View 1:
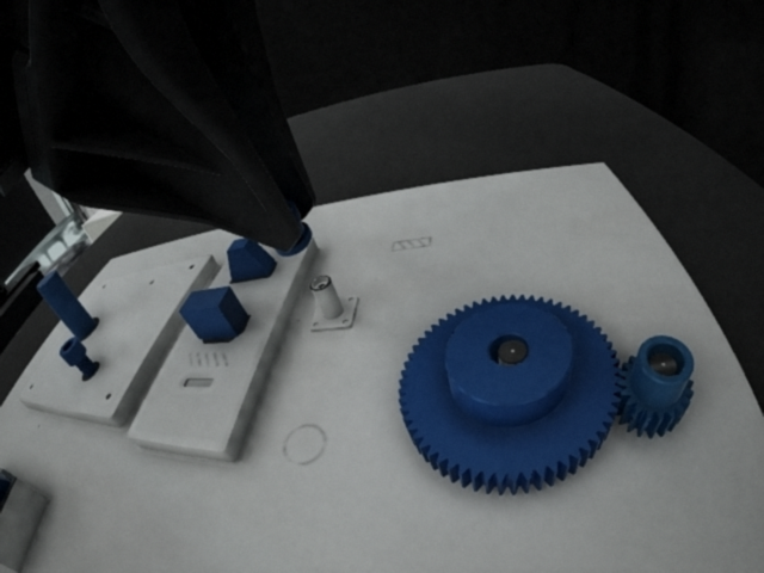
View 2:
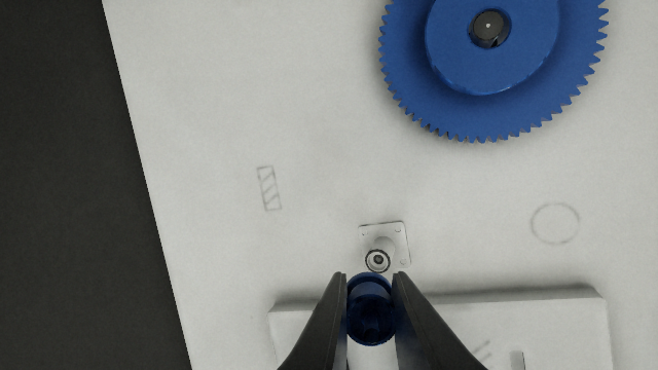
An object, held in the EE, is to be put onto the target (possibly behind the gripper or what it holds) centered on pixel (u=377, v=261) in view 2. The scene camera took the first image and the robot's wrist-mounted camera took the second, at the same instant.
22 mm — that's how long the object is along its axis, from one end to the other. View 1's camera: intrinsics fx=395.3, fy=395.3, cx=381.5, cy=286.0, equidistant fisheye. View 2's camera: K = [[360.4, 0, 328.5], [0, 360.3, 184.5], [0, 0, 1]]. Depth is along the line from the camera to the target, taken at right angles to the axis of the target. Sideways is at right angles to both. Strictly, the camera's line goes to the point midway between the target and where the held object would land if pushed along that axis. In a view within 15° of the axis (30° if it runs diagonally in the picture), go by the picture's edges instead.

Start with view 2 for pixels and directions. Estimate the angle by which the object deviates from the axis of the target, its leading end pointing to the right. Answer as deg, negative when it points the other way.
-11
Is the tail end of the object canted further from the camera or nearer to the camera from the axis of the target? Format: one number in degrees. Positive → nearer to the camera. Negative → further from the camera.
7
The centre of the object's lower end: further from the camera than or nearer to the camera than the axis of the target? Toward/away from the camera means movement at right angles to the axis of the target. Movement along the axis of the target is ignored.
further
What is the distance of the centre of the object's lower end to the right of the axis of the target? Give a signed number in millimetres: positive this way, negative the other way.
1.3
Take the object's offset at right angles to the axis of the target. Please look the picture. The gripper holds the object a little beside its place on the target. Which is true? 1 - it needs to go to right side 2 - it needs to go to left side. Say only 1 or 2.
2
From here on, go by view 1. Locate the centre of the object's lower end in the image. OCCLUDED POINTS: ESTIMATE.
[294, 241]
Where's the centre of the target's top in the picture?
[320, 282]
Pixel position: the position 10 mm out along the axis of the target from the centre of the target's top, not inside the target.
[310, 261]
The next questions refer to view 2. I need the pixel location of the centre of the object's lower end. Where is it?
[368, 295]
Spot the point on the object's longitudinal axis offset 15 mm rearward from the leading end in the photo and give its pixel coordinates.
[370, 321]
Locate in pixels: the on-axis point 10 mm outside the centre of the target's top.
[372, 273]
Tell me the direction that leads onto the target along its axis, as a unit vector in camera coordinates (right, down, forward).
[0.28, -0.16, 0.95]
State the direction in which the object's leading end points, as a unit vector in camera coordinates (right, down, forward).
[0.07, -0.11, 0.99]
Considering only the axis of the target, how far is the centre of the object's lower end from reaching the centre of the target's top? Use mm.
19.0 mm
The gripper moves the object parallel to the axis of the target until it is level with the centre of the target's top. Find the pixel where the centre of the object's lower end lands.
[378, 270]
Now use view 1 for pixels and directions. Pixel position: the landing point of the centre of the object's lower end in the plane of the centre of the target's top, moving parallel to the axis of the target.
[313, 283]
